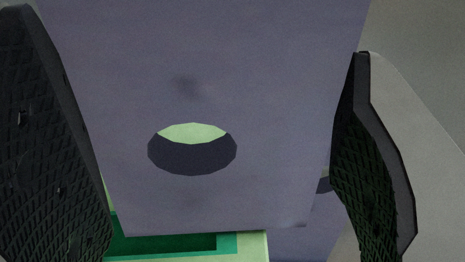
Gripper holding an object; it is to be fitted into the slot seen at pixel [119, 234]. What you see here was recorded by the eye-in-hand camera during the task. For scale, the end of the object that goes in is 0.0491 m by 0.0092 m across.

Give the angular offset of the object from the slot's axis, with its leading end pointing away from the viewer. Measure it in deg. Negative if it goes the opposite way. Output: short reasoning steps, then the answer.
Leading end at [215, 216]
50 mm back along its center line: [203, 92]
If it were straight, that would be at [198, 70]
The difference has a component of 21.4 px toward the viewer
At about 3.23 px/mm, that's 21.4 / 3.23 = 6.6 mm
Its tail end leans asin(6.6 / 50) = 8° that way, so its leading end points away from the viewer
=> 8
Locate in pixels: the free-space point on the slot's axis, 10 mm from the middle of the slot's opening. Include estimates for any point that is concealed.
[111, 212]
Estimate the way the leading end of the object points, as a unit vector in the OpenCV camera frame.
[0.02, 0.62, 0.79]
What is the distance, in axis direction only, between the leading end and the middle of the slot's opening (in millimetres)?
3.4 mm
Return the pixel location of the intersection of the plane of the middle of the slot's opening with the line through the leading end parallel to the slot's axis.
[216, 224]
